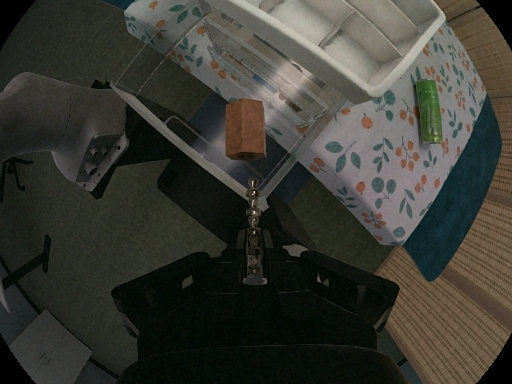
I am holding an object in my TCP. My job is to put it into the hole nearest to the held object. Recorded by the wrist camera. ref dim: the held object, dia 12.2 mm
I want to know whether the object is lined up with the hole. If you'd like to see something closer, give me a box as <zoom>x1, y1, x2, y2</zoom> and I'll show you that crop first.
<zoom>200, 140, 310, 250</zoom>
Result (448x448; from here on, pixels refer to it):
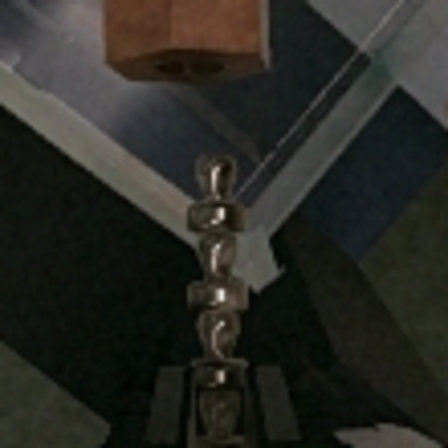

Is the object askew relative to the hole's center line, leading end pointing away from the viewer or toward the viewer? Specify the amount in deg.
away, 6 degrees

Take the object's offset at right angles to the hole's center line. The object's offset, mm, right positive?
5 mm

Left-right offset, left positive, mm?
-5 mm

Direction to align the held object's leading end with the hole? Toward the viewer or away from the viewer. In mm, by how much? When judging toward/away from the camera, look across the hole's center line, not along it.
Can't tell exactly from this view: somewhere between 7 mm toward and 10 mm away. I'd look again from closer, or from another side.
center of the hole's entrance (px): [190, 68]
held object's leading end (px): [215, 157]
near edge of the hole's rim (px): [189, 60]
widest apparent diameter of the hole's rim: 68 px
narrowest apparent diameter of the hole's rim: 15 px
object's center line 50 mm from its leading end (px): [219, 406]
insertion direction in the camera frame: [-0.03, -1.00, 0.05]
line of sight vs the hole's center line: 77 degrees
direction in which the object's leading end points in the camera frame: [-0.02, -0.99, 0.15]
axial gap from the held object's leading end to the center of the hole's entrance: 19 mm
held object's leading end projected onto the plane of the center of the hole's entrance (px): [213, 63]
